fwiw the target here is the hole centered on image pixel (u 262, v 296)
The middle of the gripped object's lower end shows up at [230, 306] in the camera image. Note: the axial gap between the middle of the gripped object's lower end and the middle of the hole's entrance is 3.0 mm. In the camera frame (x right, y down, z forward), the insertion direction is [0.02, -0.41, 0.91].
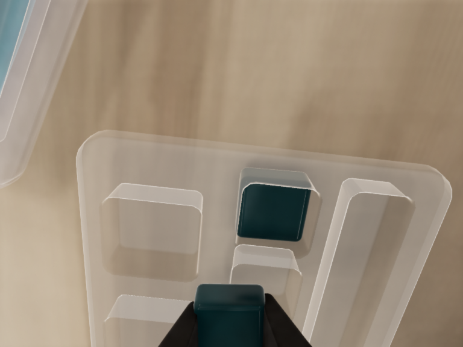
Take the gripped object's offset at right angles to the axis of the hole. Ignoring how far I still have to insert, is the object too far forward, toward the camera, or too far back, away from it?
It's too far back.
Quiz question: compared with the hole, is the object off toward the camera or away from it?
Away from it
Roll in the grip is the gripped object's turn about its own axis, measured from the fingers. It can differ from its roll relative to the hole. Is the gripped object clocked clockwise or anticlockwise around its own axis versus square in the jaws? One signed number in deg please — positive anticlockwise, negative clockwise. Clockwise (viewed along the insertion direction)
0.5
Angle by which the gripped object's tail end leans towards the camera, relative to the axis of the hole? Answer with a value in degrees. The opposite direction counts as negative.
0.7
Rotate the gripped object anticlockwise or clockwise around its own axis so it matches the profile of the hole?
clockwise
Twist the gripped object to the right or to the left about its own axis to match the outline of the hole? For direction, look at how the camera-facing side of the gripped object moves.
right
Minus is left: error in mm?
-10.3 mm
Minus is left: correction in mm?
10.3 mm
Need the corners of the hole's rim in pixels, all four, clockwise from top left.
[232, 263], [304, 271], [290, 325], [224, 319]
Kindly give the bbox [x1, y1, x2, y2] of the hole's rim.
[224, 263, 304, 325]
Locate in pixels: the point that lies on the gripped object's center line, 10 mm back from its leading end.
[229, 332]
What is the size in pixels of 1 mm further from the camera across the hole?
2.4
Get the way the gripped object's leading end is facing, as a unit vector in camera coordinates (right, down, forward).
[0.03, -0.40, 0.92]
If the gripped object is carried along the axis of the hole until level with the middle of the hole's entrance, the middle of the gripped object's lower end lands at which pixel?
[230, 299]
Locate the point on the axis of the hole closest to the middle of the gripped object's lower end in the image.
[263, 303]
